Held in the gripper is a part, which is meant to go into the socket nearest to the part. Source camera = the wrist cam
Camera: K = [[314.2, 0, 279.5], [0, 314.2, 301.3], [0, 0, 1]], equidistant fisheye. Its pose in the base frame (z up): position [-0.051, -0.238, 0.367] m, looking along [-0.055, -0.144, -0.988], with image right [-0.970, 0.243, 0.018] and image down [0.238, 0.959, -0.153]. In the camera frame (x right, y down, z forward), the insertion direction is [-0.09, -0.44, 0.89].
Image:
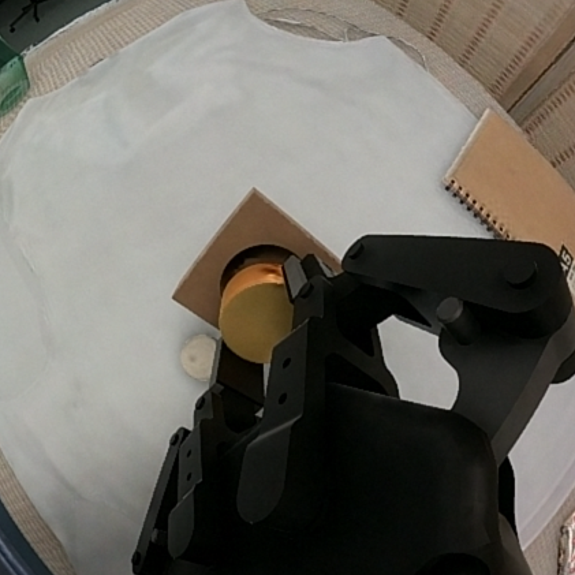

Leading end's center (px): (266, 305)
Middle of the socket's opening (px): (265, 288)
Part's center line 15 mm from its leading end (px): (268, 321)
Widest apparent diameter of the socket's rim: 91 px
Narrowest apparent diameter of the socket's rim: 83 px
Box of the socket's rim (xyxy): [219, 244, 310, 327]
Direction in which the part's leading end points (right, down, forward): [-0.09, -0.44, 0.89]
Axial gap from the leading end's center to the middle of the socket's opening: 2.1 mm
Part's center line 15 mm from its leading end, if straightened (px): (268, 321)
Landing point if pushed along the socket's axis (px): (266, 303)
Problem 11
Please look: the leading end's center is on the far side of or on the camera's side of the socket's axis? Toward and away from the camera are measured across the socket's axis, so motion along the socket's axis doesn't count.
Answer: Far side
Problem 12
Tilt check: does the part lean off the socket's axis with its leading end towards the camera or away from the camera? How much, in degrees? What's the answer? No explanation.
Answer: 0°
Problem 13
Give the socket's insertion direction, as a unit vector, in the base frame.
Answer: [-0.07, -0.57, -0.82]
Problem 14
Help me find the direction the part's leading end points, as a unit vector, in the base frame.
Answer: [-0.07, -0.57, -0.82]
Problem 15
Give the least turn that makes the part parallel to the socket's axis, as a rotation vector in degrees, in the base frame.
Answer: [0, 0, 0]
